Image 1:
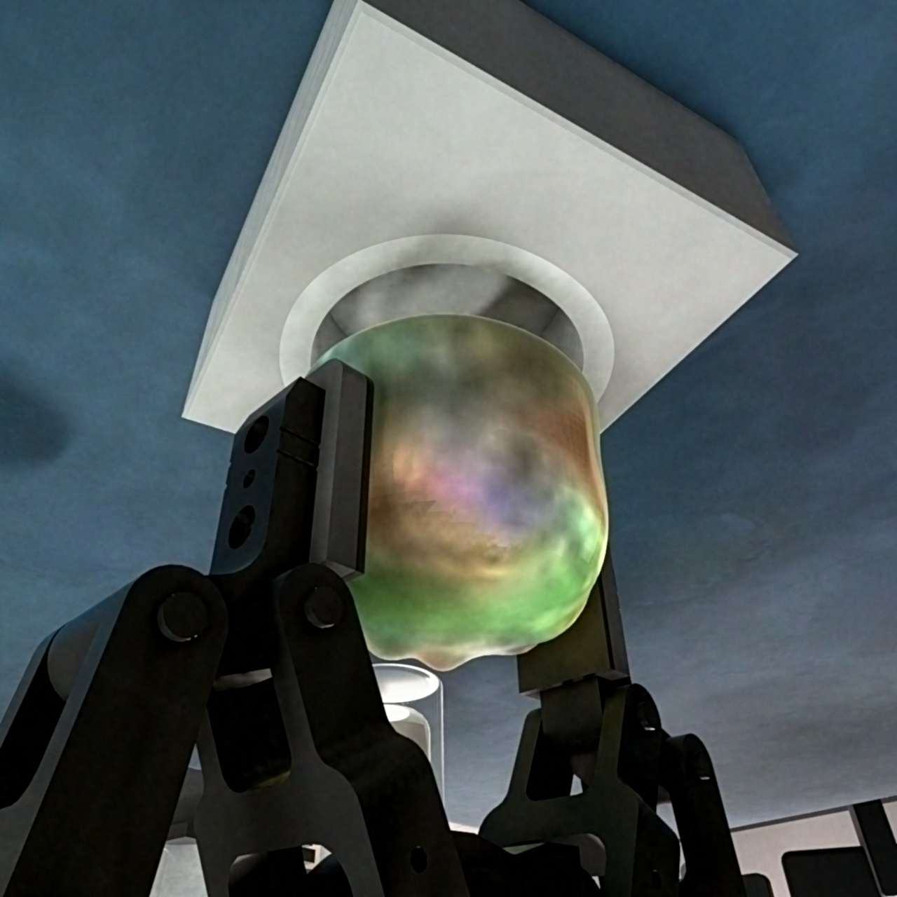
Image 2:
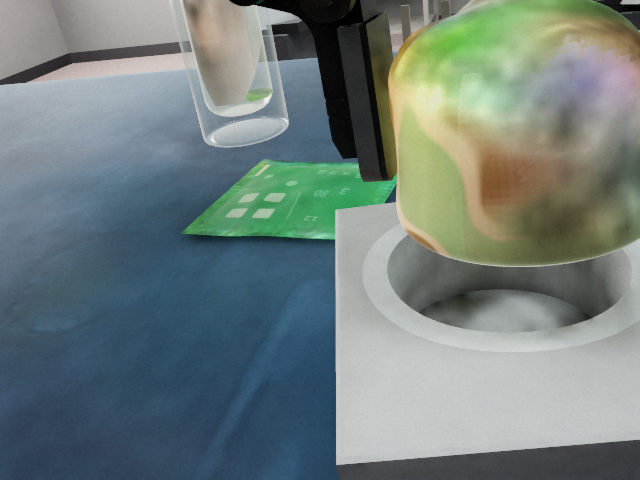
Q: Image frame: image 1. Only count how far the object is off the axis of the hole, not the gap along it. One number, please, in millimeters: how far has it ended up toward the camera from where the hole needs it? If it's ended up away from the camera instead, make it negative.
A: +6 mm
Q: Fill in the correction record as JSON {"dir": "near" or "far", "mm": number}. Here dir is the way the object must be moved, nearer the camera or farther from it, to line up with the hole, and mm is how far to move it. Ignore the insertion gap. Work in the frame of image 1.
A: {"dir": "far", "mm": 6}
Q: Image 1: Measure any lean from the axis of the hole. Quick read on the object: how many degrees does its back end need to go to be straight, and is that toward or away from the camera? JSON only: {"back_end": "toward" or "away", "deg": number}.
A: {"back_end": "toward", "deg": 4}
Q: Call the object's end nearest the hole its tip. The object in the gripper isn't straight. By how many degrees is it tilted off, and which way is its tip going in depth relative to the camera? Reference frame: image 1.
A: 4°, tip toward the camera
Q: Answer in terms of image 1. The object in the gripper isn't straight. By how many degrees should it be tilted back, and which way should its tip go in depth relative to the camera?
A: 4°, tip away from the camera
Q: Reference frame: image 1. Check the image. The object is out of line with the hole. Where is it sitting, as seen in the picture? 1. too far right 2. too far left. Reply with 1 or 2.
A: 2
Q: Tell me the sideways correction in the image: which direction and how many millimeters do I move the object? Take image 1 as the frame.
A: Right, 1 mm
